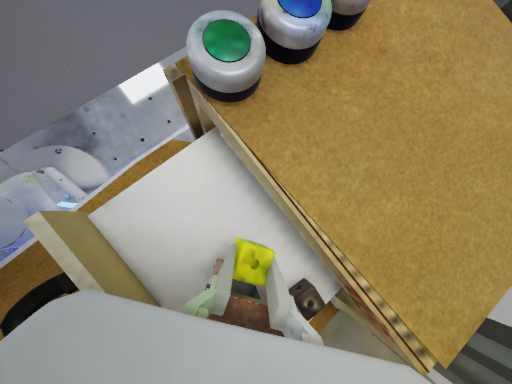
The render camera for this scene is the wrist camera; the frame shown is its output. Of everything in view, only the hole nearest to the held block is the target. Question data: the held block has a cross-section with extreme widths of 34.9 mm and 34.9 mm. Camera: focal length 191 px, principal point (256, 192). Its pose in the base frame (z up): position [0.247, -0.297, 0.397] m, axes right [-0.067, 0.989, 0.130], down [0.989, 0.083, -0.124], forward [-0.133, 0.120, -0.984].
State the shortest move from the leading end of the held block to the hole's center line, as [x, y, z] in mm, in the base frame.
[0.1, 0.3, 0.1]
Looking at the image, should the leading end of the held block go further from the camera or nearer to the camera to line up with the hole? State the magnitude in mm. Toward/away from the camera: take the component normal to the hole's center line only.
Hard to tell from this view: somewhere between 2.0 mm nearer and 10.0 mm further. A closer look or another angle would help.
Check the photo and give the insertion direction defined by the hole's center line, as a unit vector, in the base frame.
[0.97, -0.25, 0.00]
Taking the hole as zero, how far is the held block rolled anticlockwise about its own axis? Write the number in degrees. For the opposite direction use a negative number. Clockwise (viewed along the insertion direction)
+11.8
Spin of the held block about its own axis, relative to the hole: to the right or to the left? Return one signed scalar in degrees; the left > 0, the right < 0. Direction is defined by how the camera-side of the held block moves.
-11.8
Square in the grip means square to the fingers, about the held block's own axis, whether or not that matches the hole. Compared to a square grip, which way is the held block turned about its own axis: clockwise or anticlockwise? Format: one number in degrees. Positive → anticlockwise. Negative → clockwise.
+12.4
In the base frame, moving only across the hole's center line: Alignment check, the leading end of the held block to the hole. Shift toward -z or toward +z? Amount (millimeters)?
Can't tell exactly from this view: probably between 9.0 mm -z and 2.0 mm +z. A closer look or another angle would help.
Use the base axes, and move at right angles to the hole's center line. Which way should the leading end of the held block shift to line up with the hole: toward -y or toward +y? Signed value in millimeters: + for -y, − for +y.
-0.3
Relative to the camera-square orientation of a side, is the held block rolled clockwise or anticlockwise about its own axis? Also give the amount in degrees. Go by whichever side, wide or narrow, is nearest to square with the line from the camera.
Anticlockwise, 22.1°
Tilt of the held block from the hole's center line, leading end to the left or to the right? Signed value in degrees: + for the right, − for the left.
-0.6
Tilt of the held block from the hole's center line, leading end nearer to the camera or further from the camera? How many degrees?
Nearer, 1.2°
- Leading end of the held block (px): (243, 277)
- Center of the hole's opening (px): (240, 287)
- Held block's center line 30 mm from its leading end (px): (253, 247)
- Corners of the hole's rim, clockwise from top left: (223, 276), (255, 285), (261, 300), (222, 289)
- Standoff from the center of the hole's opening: 9.7 mm
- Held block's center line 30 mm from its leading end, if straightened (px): (253, 247)
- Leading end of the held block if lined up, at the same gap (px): (243, 277)
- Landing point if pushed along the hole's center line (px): (240, 287)
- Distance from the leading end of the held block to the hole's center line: 0.3 mm
